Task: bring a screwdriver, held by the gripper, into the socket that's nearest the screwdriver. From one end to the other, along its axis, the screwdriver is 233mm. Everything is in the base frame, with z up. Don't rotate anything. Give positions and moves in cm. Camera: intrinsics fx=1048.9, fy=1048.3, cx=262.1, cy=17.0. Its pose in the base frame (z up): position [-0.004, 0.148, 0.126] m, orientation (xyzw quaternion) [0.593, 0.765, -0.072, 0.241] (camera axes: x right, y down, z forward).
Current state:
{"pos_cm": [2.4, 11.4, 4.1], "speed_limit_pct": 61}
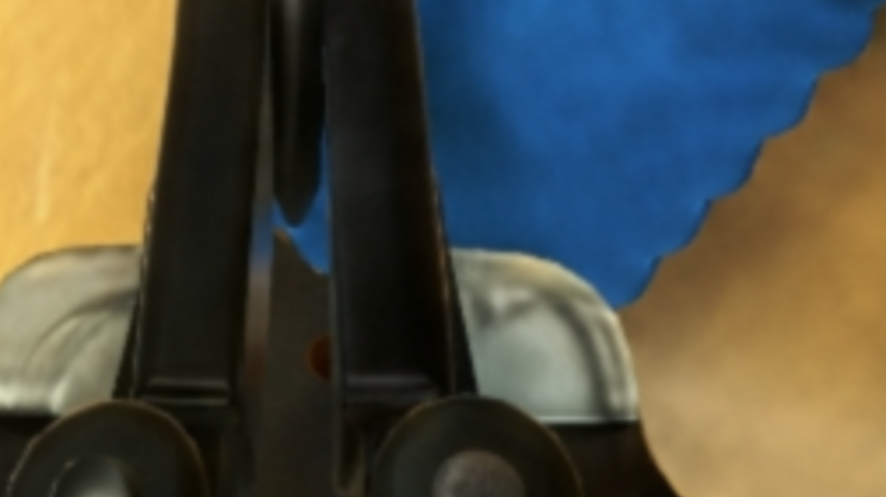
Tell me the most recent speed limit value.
61%
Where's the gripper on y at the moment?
11.4
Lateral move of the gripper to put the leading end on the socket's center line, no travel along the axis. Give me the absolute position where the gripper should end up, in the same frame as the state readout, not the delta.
[2.2, 11.6, 3.6]
